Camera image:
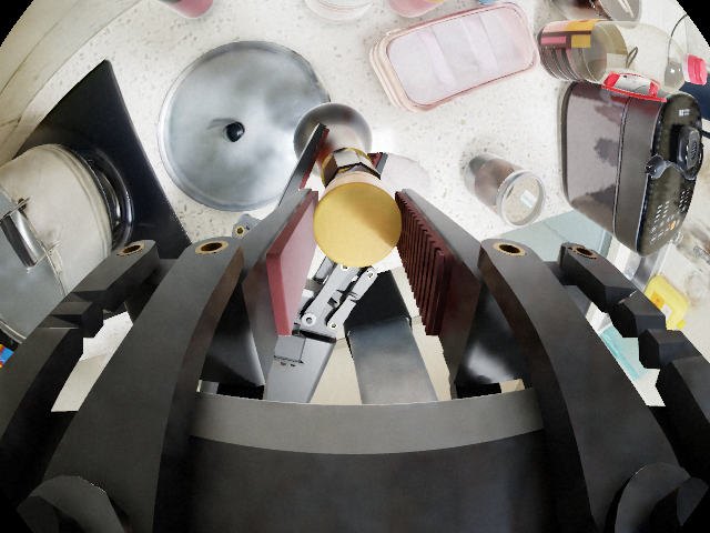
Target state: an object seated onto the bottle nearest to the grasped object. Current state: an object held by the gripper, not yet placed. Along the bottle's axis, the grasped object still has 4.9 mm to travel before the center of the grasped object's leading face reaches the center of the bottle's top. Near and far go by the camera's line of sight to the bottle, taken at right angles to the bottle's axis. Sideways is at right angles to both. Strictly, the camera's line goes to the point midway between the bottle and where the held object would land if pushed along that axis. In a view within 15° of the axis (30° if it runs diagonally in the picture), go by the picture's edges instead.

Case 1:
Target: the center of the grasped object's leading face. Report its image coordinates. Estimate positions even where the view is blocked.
[356, 205]
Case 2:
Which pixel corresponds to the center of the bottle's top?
[355, 190]
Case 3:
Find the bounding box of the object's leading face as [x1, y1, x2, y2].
[321, 171, 391, 237]
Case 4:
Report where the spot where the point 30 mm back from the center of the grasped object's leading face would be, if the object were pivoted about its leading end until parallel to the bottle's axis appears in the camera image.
[368, 234]
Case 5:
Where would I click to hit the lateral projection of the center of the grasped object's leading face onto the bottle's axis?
[356, 193]
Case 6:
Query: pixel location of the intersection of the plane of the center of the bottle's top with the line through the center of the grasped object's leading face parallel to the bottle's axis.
[354, 201]
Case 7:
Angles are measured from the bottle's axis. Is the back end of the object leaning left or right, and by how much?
Left, 5°
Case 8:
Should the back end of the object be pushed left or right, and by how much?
Right, 5°
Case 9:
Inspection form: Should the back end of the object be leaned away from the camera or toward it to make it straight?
The back end should be leaned 10° away from the camera.
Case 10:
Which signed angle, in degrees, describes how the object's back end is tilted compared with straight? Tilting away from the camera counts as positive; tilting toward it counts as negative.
-10°
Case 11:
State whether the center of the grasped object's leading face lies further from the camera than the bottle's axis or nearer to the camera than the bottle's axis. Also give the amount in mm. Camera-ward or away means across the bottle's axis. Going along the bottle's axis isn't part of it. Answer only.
Further, 5.6 mm
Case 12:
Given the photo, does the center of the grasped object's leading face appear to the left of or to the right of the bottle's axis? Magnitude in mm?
Left, 2.3 mm
